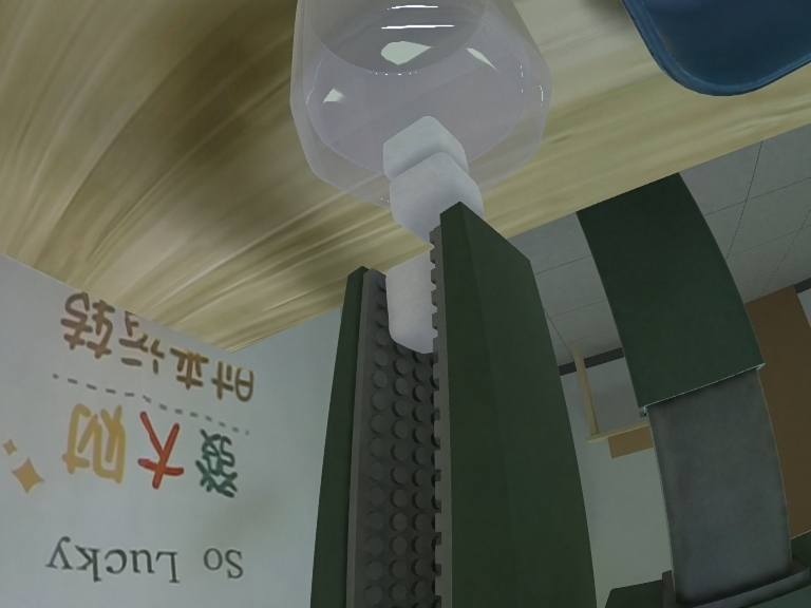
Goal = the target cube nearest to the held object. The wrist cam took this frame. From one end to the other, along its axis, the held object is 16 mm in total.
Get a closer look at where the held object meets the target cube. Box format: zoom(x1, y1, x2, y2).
zoom(320, 100, 540, 320)
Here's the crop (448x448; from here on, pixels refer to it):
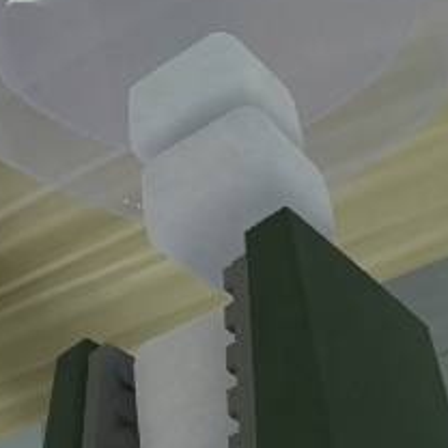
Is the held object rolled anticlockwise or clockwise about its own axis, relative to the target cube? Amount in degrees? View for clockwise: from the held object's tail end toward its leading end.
1° clockwise
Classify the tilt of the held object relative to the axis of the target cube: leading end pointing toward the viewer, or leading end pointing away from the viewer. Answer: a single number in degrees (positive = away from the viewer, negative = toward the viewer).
0
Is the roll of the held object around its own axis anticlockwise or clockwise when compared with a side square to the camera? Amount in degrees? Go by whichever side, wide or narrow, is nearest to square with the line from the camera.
29° anticlockwise
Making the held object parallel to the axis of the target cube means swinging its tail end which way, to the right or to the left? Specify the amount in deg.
1° right
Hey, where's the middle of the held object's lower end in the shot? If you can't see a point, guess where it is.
(226, 335)
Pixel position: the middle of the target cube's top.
(246, 250)
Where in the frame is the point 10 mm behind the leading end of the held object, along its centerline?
(238, 426)
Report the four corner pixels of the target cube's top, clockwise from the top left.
(145, 248), (267, 181), (341, 253), (228, 307)
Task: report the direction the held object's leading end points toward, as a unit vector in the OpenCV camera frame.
[-0.08, -0.89, 0.45]
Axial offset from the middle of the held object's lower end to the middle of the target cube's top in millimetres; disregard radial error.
10.1 mm
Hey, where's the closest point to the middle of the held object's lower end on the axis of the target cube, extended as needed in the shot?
(260, 330)
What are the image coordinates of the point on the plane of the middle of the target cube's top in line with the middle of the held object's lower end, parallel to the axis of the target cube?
(213, 255)
